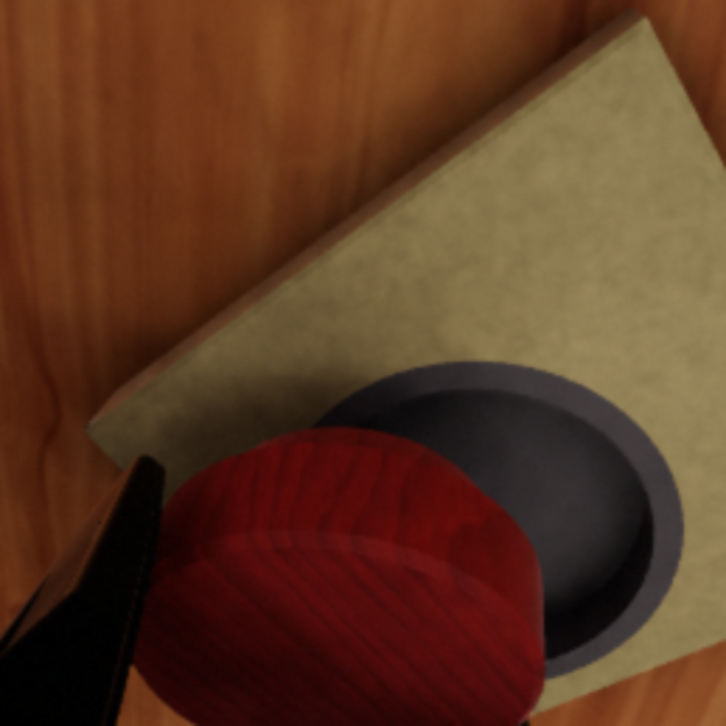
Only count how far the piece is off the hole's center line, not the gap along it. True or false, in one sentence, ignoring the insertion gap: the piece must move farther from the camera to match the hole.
True, it must move farther from the camera.

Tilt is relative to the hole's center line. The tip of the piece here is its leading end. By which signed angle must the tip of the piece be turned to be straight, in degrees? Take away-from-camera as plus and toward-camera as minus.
+12.0°

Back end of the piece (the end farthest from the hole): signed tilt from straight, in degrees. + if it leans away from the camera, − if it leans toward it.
12.0°

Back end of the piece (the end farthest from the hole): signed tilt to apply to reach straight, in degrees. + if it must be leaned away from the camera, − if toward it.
-12.0°

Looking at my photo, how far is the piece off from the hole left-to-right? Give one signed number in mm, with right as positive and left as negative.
-21 mm
